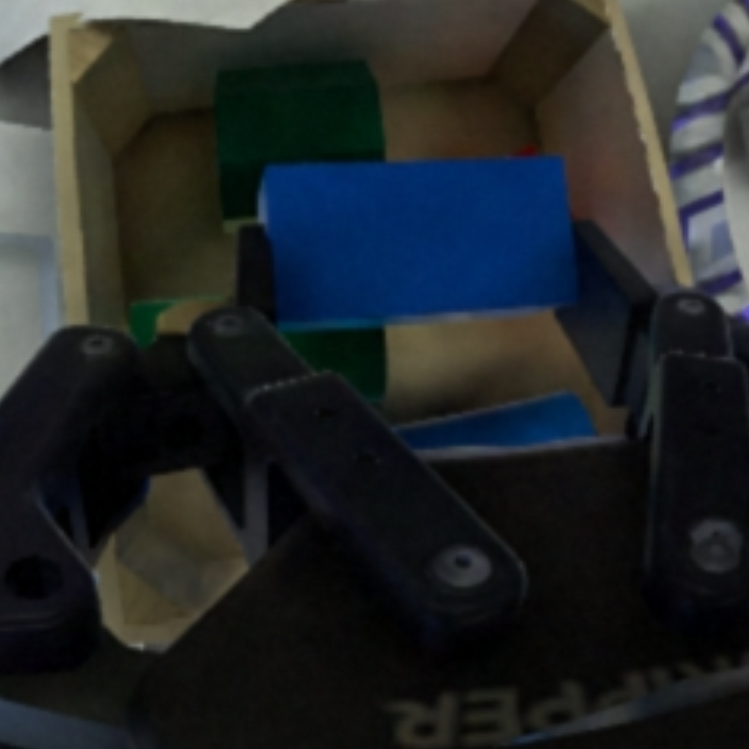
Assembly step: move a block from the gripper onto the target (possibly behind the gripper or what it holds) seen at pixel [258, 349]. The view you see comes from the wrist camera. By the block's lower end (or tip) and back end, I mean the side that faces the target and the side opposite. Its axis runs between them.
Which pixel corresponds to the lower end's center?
[395, 259]

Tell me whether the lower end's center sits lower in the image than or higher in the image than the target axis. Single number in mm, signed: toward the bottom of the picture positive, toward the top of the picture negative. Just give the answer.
-18.2

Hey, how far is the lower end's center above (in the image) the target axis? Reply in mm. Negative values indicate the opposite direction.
+18.2

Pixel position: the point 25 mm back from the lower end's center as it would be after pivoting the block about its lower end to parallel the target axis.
[420, 236]

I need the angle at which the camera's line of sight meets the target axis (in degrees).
4 degrees

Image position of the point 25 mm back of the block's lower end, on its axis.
[422, 239]

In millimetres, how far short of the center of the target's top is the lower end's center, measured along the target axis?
Unclear when looking along the axis: roughly 0 to 17 mm. A side view would settle it.

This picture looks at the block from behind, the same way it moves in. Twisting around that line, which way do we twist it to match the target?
Counterclockwise.

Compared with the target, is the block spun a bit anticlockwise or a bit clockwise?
clockwise

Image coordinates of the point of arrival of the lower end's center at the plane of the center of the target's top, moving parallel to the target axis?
[384, 269]
